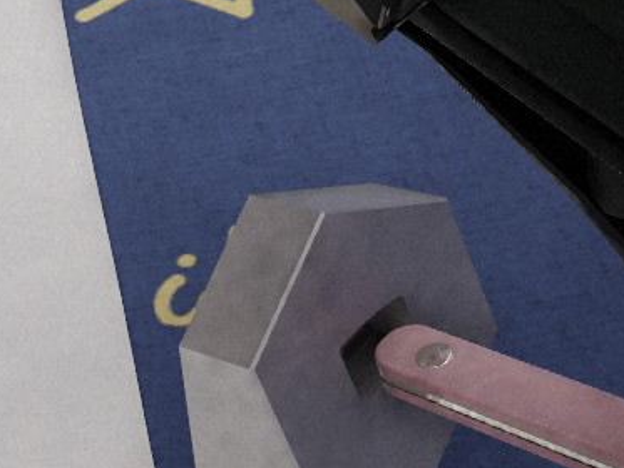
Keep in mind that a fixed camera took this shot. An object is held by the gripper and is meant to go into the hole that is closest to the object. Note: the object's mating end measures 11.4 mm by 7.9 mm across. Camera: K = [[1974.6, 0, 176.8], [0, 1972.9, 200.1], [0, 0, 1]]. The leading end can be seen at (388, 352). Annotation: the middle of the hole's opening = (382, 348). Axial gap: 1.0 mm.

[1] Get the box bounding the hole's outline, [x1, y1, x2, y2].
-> [337, 291, 425, 406]
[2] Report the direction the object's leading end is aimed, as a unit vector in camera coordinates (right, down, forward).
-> [-0.66, -0.23, 0.72]
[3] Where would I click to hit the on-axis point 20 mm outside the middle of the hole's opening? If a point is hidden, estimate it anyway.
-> (467, 373)
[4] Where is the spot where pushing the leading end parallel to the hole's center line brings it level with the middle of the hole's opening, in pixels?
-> (384, 351)
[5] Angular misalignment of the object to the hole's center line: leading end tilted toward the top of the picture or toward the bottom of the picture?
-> Up
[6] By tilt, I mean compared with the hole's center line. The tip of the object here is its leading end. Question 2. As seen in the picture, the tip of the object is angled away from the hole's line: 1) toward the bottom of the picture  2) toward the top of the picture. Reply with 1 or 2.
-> 2
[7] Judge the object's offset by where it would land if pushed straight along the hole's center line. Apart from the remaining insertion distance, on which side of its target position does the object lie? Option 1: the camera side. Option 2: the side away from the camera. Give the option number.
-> 2
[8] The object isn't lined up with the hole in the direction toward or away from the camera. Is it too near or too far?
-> Too far
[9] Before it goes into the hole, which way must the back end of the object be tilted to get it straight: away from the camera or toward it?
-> The back end must be tilted 6° toward the camera.
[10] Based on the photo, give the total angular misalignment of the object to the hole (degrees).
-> 7°
